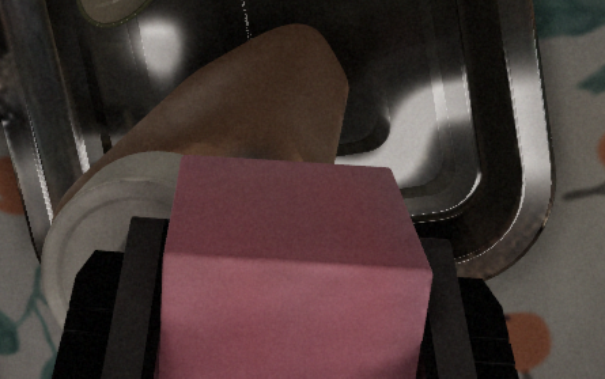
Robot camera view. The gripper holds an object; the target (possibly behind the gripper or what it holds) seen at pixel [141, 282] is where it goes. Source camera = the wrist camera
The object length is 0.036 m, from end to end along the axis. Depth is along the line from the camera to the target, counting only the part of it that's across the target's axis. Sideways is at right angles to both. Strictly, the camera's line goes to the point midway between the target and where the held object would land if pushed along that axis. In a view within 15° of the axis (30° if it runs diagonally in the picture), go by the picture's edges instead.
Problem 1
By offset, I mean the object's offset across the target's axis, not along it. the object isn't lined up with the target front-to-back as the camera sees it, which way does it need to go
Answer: back, away from the camera

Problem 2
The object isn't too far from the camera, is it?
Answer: No, it isn't.

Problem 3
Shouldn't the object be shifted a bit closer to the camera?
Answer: No

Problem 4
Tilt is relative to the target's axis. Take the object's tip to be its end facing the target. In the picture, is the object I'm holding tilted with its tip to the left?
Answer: Yes

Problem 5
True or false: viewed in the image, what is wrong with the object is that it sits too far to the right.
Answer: True
